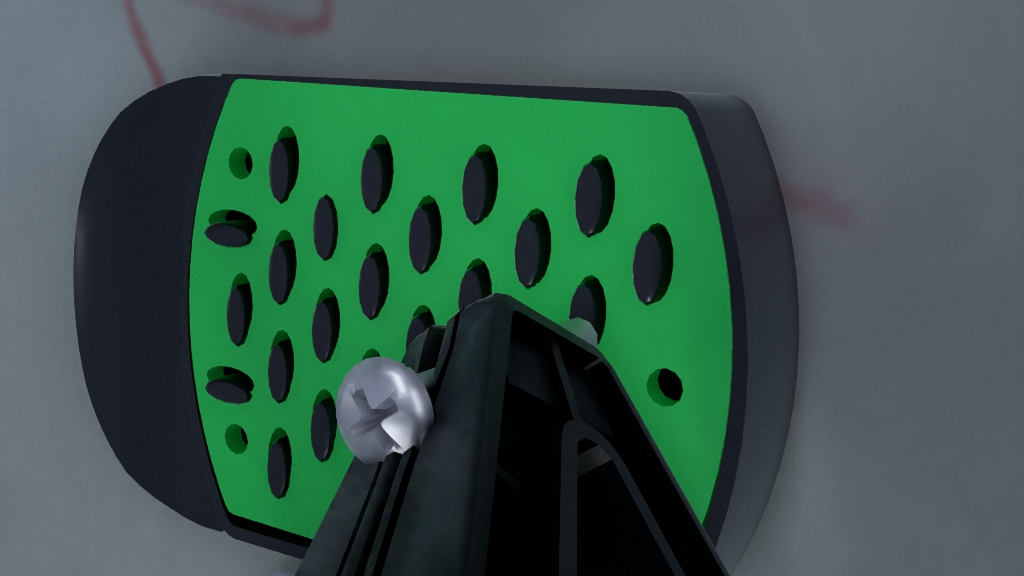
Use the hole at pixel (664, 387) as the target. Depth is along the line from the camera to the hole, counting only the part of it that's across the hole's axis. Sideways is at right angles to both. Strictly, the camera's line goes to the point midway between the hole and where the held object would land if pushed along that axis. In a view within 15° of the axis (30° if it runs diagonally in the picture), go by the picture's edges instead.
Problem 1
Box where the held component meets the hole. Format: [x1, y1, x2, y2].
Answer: [320, 70, 810, 560]
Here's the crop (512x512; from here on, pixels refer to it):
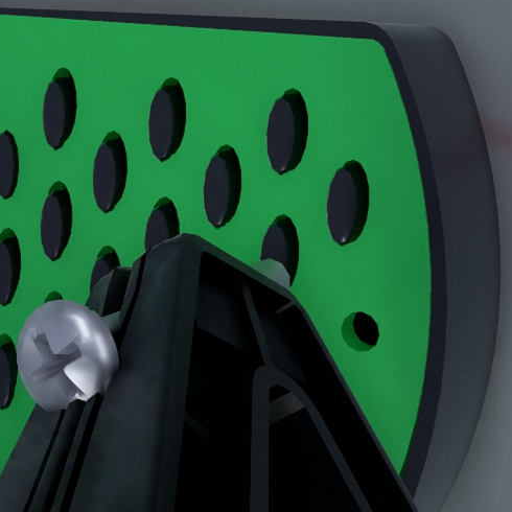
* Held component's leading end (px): [269, 280]
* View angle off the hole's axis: 26°
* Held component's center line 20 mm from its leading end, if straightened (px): [142, 326]
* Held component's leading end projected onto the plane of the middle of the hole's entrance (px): [382, 240]
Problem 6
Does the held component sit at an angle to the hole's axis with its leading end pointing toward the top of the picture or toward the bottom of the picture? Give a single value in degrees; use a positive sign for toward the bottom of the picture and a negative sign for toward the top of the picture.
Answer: -1
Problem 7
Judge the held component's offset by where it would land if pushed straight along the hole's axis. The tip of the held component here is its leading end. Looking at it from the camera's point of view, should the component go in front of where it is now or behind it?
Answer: behind
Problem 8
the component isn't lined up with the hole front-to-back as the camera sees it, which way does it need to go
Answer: back, away from the camera
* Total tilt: 1°
